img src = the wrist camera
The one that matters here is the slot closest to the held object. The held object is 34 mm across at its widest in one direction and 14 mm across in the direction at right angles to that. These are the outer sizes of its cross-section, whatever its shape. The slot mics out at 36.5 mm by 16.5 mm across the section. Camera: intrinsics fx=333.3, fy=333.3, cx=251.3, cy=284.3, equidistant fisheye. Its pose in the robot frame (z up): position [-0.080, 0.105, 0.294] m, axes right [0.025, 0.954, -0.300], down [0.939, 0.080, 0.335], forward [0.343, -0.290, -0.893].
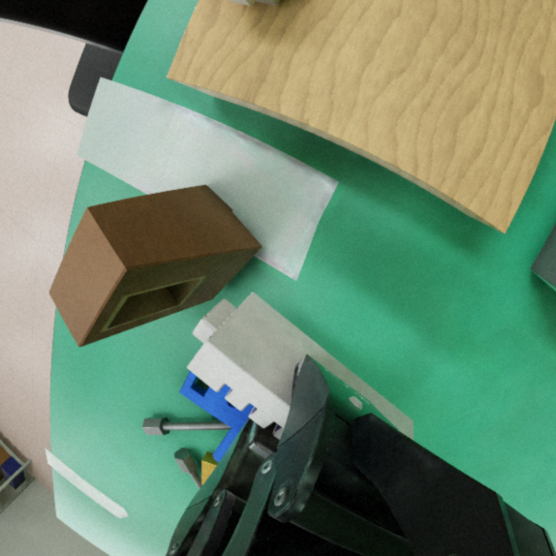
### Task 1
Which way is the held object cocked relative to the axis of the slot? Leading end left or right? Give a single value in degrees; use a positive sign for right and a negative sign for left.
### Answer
-13
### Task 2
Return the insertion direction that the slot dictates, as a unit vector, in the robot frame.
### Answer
[-0.66, -0.71, -0.23]
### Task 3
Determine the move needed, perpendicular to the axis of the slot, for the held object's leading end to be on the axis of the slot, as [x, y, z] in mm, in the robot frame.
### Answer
[7.3, -8.0, 3.6]
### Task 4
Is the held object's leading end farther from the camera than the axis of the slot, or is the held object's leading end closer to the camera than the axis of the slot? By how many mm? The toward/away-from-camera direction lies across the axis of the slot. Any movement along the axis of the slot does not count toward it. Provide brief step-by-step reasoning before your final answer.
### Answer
Leading end at (208, 314), slot at (157, 301)
Gap along the axis ≈ 15.1 mm
Pushed straight in, it lands at (180, 279)
Its miss has a component of 3.8 px closer to the camera
Scale that way ≈ 0.96 px/mm
Offset = 3.8 / 0.96 = 4.0 mm
So: 4.0 mm closer
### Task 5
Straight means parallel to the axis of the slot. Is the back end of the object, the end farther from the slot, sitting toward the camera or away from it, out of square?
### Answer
Away from it
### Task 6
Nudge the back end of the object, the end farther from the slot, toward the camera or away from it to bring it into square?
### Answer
Toward the camera
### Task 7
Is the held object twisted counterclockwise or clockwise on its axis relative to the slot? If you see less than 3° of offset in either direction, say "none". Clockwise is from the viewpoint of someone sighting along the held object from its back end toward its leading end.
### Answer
counterclockwise
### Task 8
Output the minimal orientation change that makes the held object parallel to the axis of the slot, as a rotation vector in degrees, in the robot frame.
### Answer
[9, -7, -7]
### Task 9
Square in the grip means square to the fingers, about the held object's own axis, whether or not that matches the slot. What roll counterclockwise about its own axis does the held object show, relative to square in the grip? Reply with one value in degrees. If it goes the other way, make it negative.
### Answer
8
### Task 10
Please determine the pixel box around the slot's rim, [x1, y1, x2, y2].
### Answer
[107, 277, 202, 328]
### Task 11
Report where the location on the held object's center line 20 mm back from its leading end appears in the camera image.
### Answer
(256, 354)
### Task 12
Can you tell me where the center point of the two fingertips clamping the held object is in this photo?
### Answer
(314, 404)
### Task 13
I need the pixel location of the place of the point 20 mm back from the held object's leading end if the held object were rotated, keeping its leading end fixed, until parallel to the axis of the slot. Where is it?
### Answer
(247, 364)
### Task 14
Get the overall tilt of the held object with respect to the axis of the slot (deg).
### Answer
13
